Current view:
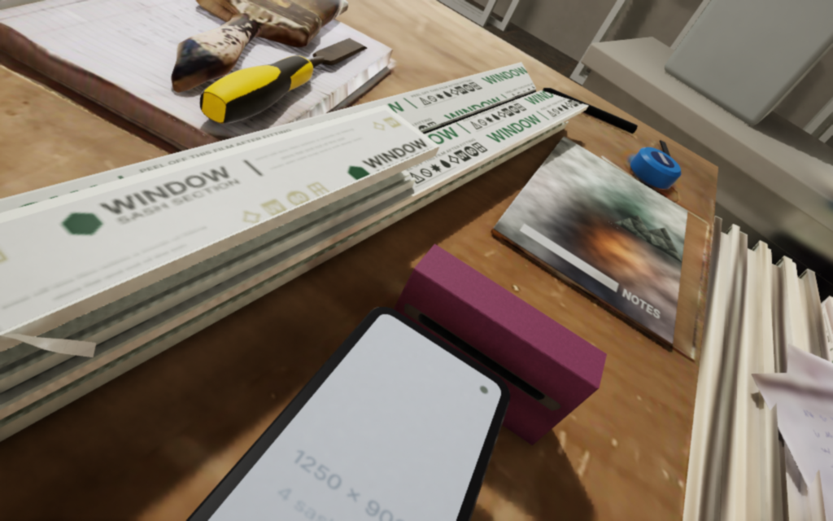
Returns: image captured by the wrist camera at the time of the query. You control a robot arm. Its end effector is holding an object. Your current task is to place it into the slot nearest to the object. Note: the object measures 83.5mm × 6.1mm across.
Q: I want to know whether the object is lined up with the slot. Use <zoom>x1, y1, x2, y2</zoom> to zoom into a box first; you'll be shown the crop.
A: <zoom>210, 91, 640, 521</zoom>
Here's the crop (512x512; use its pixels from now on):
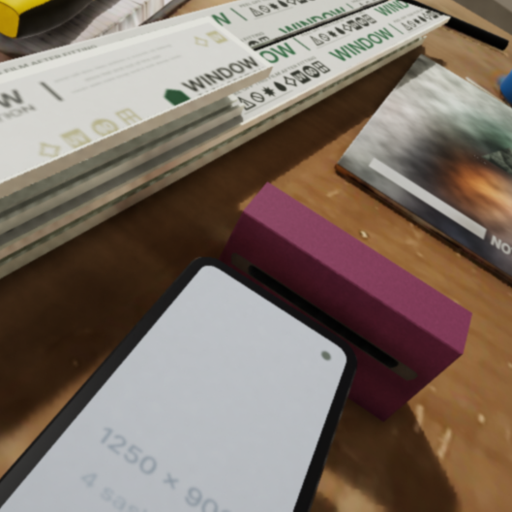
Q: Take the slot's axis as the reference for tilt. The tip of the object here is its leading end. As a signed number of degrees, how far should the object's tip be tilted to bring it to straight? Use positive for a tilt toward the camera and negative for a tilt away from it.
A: +7.3°
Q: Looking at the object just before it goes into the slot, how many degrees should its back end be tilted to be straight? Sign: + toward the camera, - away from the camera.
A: -7.3°
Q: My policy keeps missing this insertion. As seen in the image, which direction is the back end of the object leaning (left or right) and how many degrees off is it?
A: Right, 1.6 degrees
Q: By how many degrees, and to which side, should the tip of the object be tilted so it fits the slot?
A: 1.6° to the right
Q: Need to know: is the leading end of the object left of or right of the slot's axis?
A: left
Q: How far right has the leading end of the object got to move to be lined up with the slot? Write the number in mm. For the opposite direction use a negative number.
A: 20
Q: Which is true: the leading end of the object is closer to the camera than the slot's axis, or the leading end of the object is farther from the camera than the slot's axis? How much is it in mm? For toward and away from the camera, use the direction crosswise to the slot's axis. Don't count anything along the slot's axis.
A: 16 mm closer
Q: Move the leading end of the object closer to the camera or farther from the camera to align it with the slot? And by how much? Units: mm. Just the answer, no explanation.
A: 16 mm farther
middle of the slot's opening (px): (321, 316)
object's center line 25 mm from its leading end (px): (259, 337)
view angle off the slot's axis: 47.0°
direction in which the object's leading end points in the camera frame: [0.37, -0.43, 0.82]
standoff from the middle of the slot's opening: 21 mm
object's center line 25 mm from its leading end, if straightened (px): (255, 341)
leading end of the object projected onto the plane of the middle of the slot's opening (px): (296, 274)
